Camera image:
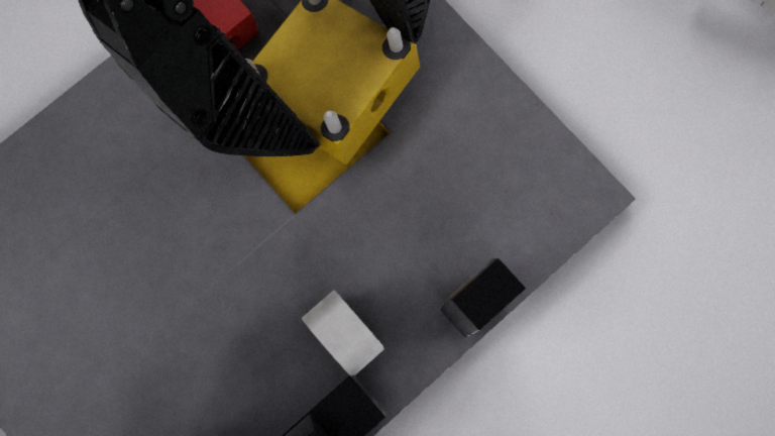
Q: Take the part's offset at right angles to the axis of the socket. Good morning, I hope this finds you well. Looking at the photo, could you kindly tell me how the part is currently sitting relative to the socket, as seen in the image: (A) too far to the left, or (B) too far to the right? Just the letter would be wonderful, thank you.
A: B
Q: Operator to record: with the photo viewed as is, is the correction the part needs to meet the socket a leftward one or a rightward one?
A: Leftward
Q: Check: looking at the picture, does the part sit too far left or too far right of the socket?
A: Too far right
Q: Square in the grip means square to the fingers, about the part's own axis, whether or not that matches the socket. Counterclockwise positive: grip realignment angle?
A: -7°
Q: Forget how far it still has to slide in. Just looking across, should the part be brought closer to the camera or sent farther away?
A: closer
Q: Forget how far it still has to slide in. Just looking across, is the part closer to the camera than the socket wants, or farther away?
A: farther away
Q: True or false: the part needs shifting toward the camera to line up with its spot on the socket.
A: True
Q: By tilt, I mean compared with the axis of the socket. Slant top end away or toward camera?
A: toward
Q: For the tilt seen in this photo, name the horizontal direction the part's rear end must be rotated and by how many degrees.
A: Right, 4°
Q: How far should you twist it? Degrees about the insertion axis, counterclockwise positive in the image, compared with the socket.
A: -13
